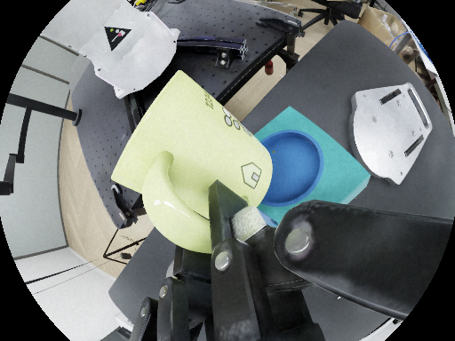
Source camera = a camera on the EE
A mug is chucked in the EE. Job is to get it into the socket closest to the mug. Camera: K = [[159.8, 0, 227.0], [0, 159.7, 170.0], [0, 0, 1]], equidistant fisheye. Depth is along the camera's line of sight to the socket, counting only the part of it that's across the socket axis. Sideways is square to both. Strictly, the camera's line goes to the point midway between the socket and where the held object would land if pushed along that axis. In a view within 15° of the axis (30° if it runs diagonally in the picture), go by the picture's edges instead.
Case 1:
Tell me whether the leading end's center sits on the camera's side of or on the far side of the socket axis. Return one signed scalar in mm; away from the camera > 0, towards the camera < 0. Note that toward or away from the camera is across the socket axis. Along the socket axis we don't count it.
1
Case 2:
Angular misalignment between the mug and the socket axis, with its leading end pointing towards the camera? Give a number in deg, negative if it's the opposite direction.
7
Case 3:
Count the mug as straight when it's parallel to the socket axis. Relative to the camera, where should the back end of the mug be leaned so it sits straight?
Toward the camera
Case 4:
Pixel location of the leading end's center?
(233, 180)
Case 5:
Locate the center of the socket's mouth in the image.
(281, 164)
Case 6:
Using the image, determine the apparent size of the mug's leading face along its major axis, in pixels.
88 px
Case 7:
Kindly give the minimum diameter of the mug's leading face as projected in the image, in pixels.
58 px
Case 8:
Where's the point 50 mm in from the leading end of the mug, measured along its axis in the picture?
(191, 153)
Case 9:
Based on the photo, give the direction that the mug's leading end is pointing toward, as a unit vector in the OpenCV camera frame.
[0.68, 0.45, 0.58]
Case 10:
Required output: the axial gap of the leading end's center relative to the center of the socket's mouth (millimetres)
37 mm
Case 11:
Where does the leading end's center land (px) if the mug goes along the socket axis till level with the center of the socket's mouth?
(252, 193)
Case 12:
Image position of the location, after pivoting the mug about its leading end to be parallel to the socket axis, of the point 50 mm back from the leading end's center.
(195, 154)
